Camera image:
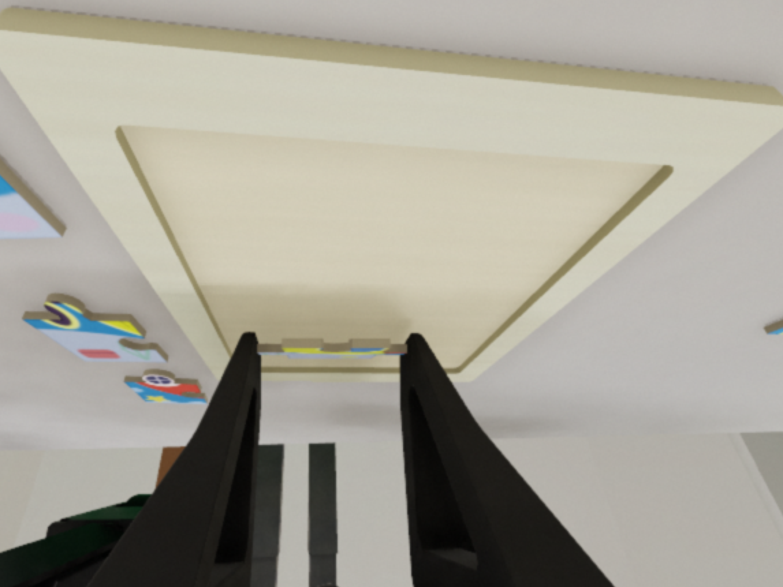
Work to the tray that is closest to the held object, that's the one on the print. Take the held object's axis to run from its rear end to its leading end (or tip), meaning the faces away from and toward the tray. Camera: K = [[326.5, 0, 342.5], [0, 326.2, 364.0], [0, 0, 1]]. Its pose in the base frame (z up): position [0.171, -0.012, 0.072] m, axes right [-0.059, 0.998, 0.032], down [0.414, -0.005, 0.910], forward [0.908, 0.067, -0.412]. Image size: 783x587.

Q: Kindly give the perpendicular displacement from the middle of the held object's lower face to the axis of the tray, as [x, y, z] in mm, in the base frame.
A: [-15.2, 9.7, 0.0]

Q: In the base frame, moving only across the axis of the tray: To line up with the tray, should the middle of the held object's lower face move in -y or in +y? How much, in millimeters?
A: +y, 9.7 mm

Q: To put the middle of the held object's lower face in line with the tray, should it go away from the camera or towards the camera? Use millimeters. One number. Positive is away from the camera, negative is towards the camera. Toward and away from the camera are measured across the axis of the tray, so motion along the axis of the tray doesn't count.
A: -14.1

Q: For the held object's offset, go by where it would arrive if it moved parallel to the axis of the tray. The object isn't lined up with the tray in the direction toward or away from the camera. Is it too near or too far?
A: Too far

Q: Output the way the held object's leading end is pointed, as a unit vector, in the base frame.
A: [-0.34, 0.00, -0.94]

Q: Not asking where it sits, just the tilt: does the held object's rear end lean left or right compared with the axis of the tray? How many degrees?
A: left, 2°

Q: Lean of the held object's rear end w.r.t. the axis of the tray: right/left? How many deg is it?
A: left, 2°

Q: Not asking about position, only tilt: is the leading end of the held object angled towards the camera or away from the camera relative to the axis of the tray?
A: towards

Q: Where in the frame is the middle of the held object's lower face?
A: (333, 345)

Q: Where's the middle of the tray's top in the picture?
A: (369, 302)

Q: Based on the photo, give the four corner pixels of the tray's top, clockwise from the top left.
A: (110, 109), (676, 154), (458, 368), (237, 366)

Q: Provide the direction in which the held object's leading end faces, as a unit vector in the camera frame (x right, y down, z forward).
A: [-0.01, -1.00, 0.08]

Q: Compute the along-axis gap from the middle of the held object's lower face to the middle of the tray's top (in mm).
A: 5.4 mm

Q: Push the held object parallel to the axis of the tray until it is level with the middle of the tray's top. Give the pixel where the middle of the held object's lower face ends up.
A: (332, 330)

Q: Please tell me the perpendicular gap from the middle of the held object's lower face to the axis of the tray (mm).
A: 18.0 mm
